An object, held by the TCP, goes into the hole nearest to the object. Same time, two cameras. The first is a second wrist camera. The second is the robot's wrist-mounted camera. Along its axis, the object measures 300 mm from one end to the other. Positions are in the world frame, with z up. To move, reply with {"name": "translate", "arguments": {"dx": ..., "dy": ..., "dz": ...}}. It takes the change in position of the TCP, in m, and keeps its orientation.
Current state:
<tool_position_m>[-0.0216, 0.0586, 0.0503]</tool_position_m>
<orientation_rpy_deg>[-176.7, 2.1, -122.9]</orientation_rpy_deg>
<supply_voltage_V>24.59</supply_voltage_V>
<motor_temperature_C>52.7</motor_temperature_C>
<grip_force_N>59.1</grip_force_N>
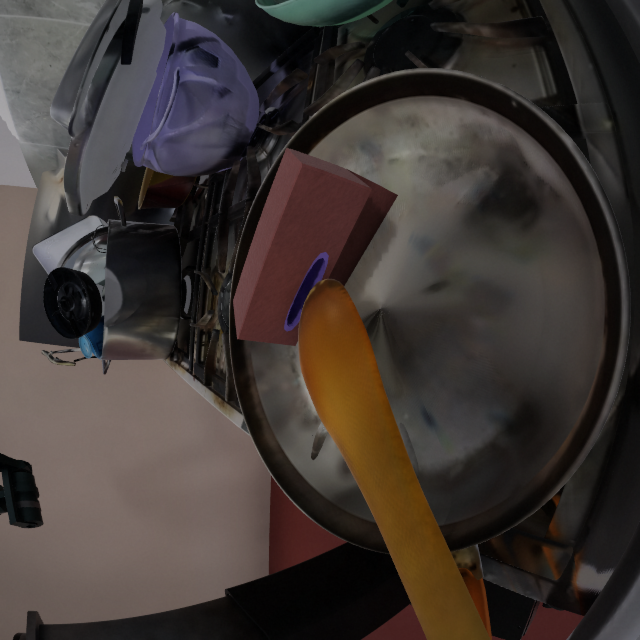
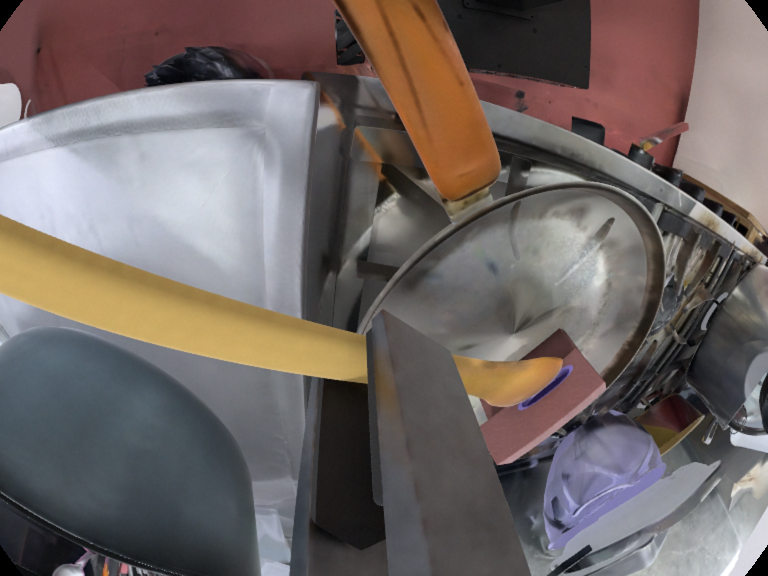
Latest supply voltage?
24.59 V
